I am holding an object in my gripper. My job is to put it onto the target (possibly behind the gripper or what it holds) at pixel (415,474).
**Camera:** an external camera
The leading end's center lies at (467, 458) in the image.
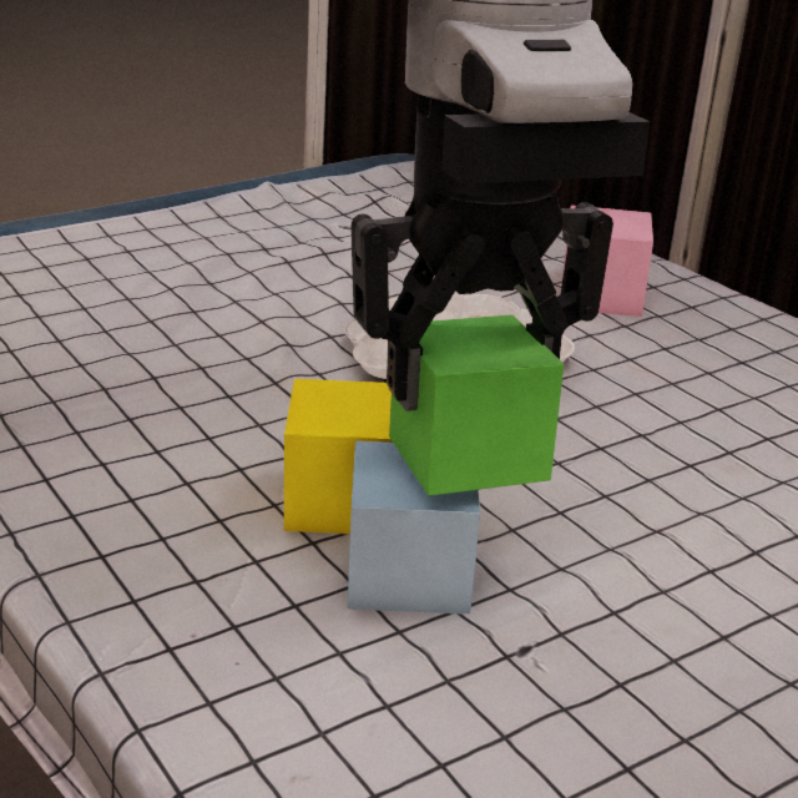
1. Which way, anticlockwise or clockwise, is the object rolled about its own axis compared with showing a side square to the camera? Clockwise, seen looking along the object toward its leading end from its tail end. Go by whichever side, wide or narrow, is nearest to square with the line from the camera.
anticlockwise

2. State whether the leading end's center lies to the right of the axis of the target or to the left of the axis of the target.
right

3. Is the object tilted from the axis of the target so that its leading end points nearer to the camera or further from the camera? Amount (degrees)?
nearer, 3°

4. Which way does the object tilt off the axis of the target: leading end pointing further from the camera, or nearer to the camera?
nearer

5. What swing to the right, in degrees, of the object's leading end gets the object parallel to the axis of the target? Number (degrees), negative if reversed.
0

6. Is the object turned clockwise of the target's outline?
No.

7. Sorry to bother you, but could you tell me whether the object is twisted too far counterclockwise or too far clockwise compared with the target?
Counterclockwise

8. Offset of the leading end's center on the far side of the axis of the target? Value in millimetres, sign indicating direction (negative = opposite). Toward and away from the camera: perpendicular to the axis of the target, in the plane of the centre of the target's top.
7.3

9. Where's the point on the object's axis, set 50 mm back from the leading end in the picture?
(474, 378)

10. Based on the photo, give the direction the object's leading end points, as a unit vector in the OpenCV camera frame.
[-0.05, 0.90, 0.43]

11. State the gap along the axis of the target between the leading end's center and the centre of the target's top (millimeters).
8.6 mm

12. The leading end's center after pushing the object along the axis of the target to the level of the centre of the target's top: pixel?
(466, 471)
